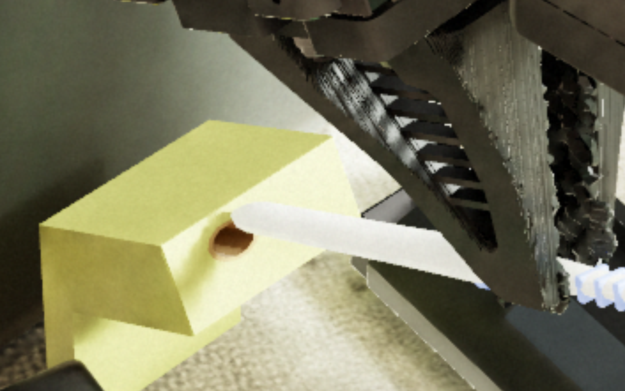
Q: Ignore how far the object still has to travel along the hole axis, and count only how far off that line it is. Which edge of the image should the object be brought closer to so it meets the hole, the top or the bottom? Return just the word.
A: bottom

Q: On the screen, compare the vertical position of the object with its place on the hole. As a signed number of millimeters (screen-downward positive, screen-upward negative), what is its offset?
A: -5.6 mm

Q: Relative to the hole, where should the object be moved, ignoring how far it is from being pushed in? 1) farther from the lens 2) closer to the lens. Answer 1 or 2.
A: 1

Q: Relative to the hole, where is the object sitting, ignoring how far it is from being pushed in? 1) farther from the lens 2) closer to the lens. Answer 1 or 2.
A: 2

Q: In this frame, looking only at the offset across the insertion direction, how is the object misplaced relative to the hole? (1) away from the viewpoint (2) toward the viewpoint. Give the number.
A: 2
